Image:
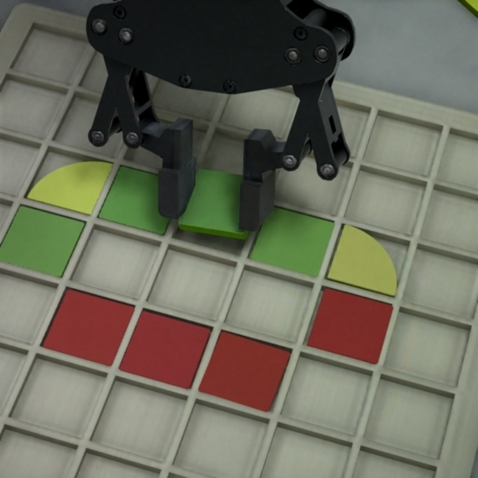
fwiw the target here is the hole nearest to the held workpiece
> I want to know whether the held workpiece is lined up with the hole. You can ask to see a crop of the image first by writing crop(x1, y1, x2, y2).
crop(120, 120, 320, 320)
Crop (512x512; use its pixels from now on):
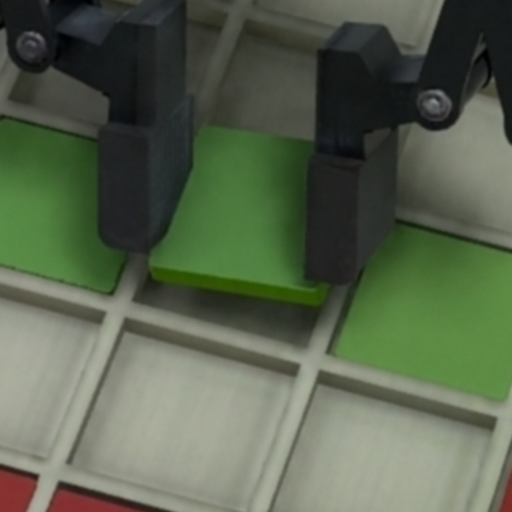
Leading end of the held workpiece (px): (261, 221)
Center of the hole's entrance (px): (246, 254)
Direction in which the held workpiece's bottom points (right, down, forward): [0.15, 0.58, 0.80]
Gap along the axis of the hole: 9 mm
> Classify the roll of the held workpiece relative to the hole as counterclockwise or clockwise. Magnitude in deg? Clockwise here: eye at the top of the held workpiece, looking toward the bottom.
0°
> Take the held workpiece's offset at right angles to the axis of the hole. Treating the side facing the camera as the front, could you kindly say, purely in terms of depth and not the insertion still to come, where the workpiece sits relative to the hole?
In front of it
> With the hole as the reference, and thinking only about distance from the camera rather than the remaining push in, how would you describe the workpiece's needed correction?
Further from the camera
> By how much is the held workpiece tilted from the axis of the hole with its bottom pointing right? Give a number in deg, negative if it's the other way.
11
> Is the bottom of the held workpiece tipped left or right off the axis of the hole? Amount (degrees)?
11° right
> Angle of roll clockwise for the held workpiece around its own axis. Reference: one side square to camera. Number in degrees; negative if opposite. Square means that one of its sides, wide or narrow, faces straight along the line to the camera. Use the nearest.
29
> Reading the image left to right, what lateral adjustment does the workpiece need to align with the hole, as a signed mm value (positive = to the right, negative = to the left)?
-2 mm
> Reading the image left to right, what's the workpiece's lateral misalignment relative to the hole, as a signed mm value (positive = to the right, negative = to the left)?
+2 mm
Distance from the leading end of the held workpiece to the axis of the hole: 2 mm
